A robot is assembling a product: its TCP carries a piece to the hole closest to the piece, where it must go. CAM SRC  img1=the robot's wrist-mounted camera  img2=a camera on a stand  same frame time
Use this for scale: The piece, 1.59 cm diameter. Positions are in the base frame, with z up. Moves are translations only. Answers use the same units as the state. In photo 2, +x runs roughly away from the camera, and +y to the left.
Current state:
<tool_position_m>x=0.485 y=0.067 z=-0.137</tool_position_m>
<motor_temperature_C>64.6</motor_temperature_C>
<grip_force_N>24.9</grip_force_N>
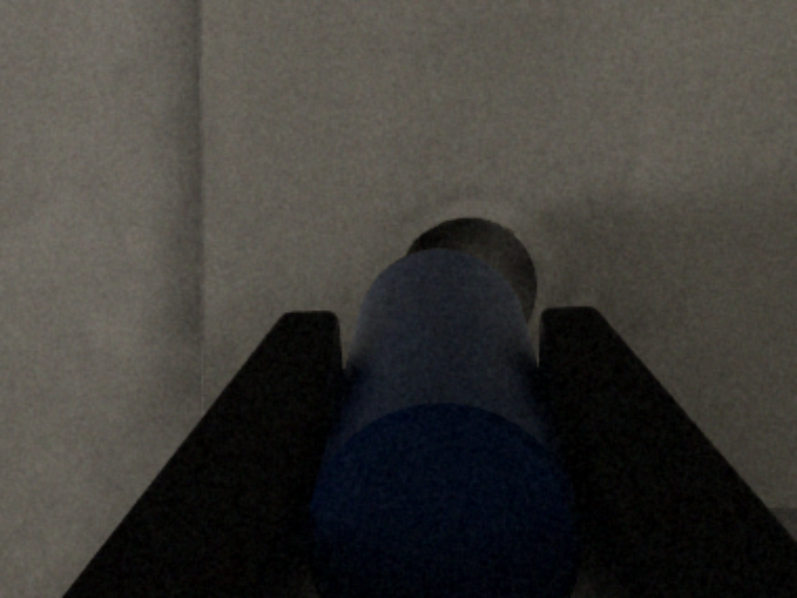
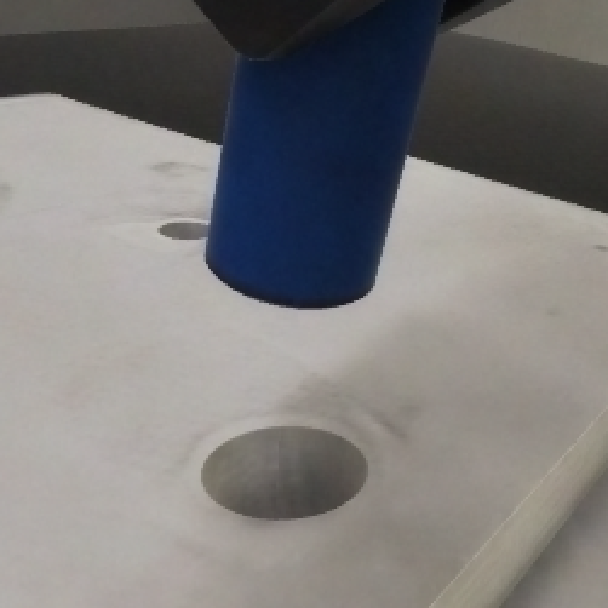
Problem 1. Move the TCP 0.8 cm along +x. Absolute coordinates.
x=0.493 y=0.067 z=-0.137
